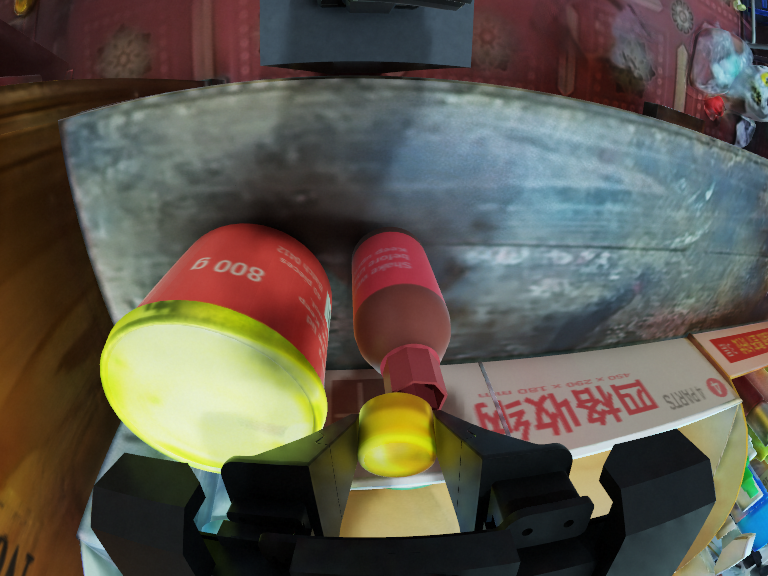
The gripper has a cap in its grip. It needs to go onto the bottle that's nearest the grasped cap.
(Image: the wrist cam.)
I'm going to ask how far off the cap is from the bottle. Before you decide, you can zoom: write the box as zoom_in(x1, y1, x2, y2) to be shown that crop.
zoom_in(320, 350, 480, 510)
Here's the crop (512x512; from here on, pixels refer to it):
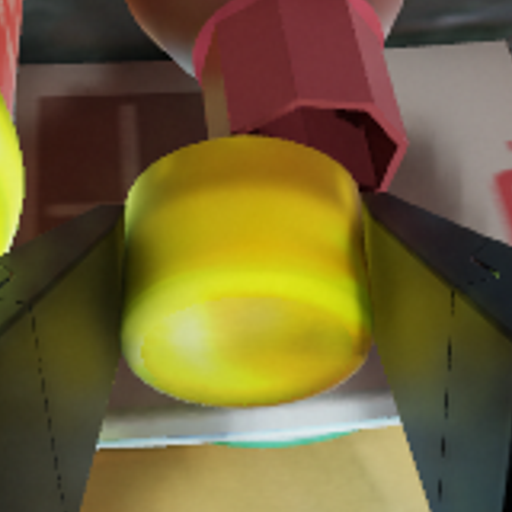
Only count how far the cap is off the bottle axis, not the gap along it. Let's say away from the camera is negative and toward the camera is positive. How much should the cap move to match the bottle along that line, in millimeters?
+3.5 mm
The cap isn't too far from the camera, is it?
Yes, it is.
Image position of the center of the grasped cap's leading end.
x=243, y=202
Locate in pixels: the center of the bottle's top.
x=311, y=164
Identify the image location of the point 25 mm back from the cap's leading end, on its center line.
x=247, y=345
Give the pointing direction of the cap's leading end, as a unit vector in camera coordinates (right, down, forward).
[0.00, -0.54, 0.84]
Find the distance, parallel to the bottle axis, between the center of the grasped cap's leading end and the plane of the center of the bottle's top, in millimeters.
2.2 mm
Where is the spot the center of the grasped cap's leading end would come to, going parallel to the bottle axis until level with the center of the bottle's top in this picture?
x=242, y=191
